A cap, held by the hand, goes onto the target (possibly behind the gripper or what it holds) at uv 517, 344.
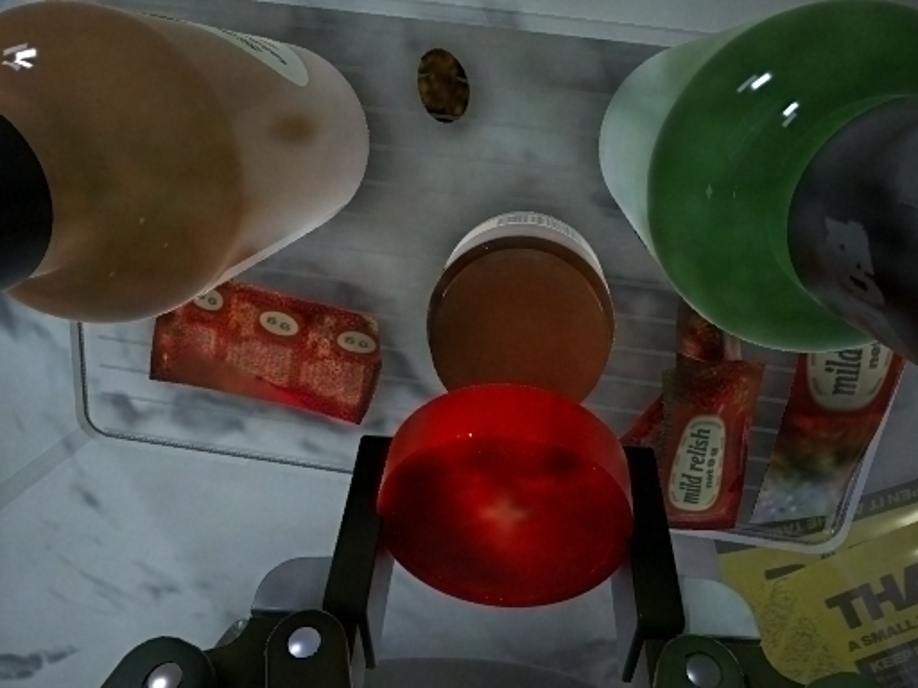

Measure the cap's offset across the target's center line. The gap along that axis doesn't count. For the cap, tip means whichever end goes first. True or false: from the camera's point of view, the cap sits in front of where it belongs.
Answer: False
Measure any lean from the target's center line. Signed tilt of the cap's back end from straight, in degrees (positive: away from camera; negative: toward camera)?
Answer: +16.0°
